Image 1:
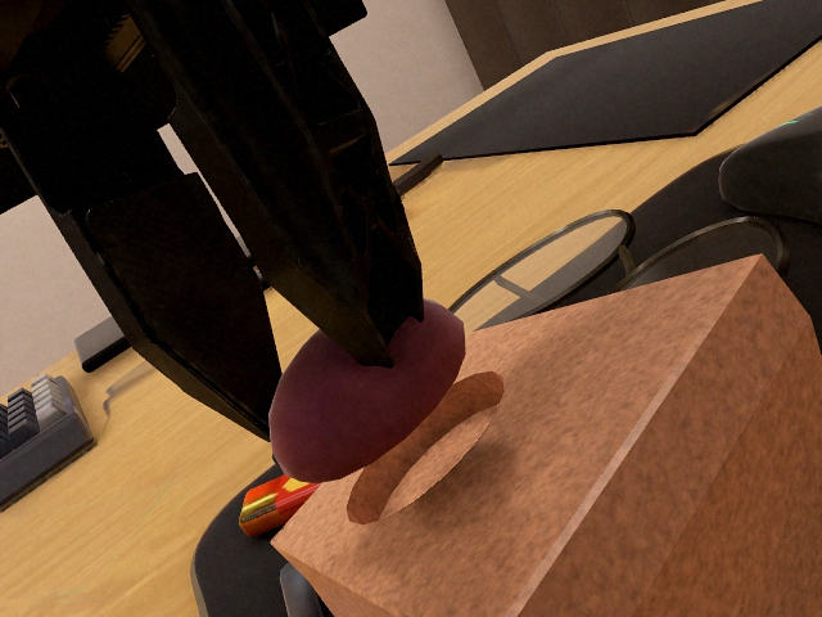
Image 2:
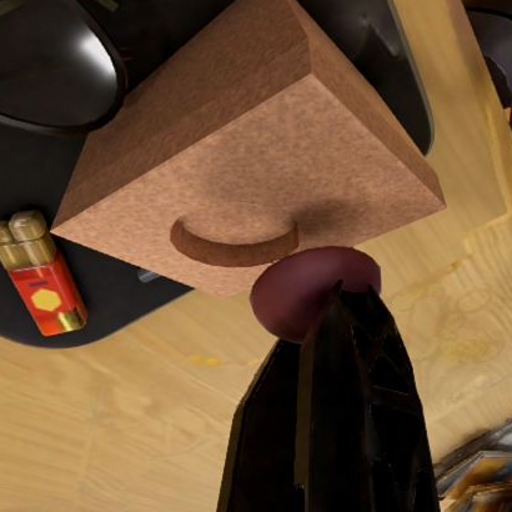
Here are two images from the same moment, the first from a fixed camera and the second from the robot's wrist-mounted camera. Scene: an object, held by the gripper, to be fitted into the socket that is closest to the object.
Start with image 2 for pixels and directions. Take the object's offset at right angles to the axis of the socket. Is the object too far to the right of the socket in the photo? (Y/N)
Y
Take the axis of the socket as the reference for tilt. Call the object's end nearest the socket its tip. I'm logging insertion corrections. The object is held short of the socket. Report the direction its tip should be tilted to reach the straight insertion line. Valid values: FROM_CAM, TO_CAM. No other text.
TO_CAM
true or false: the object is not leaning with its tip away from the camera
false
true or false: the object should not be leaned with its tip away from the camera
true
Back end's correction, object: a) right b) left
b
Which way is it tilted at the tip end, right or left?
left
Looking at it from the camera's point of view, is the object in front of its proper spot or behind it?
front
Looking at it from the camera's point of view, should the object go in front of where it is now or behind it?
behind
